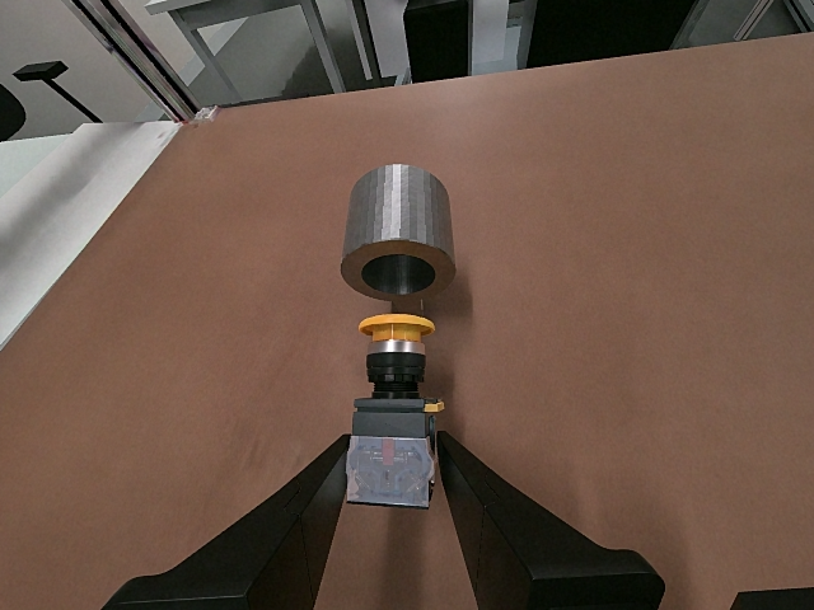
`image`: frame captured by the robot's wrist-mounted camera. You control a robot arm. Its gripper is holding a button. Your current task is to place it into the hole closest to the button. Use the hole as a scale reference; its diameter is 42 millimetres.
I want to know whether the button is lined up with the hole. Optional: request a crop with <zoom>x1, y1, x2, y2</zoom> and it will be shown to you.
<zoom>240, 160, 630, 550</zoom>
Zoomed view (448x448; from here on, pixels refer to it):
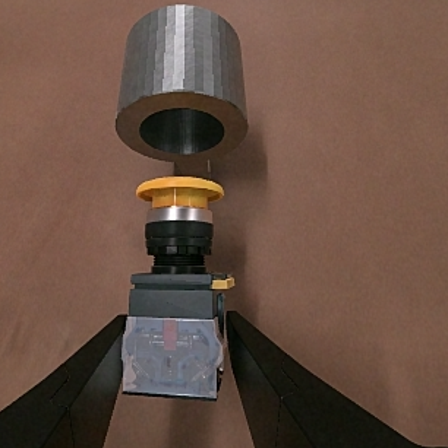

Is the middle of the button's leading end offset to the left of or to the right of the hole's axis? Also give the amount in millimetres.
0 mm

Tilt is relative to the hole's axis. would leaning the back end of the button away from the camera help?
no

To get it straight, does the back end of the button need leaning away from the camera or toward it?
Toward the camera
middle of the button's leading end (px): x=180, y=183
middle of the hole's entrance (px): x=182, y=133
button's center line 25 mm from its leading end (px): x=179, y=239
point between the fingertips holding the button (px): x=182, y=319
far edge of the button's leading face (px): x=180, y=191
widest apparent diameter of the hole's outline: 85 px
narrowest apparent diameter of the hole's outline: 46 px
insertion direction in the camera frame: [0.00, -0.90, 0.44]
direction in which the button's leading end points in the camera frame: [0.00, -0.95, 0.31]
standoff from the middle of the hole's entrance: 27 mm
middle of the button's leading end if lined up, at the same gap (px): x=181, y=183
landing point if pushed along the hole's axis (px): x=181, y=134
